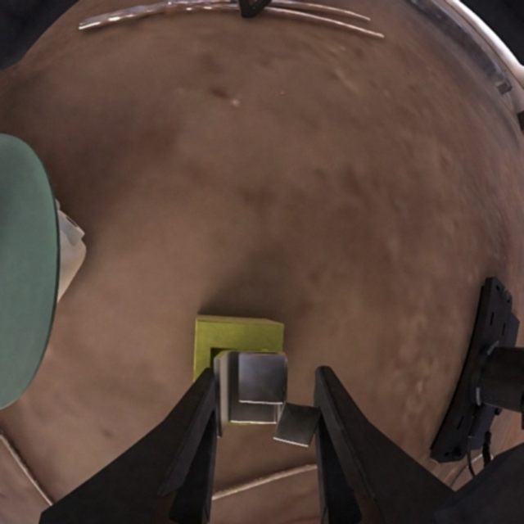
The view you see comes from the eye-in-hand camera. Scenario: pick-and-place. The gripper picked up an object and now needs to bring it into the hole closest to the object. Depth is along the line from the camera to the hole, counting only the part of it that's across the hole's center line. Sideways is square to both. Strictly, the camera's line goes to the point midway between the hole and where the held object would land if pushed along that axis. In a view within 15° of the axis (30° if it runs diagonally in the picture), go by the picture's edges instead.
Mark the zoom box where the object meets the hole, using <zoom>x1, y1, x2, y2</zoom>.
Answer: <zoom>180, 320, 320, 460</zoom>
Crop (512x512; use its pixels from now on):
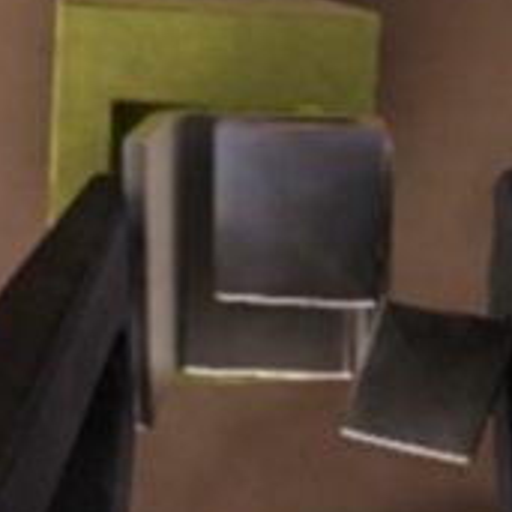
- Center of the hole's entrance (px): (212, 226)
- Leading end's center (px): (266, 245)
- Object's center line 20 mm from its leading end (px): (255, 305)
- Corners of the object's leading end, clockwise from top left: (161, 108), (374, 113), (369, 369), (164, 363)
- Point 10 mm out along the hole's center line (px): (226, 252)
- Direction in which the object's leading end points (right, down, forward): [0.02, 0.17, 0.98]
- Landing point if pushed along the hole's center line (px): (243, 210)

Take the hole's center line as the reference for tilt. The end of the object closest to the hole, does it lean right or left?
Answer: It leans right.

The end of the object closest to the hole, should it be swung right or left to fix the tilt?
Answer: It should be swung left.

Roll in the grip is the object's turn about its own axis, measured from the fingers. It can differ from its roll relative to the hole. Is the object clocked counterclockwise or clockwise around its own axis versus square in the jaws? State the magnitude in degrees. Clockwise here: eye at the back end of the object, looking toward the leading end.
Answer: 0 degrees

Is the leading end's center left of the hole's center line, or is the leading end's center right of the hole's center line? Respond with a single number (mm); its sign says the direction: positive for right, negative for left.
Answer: 4.5

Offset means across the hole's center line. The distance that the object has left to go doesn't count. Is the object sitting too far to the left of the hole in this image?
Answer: No

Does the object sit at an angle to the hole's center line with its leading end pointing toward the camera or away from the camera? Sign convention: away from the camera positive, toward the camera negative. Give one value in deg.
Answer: 10
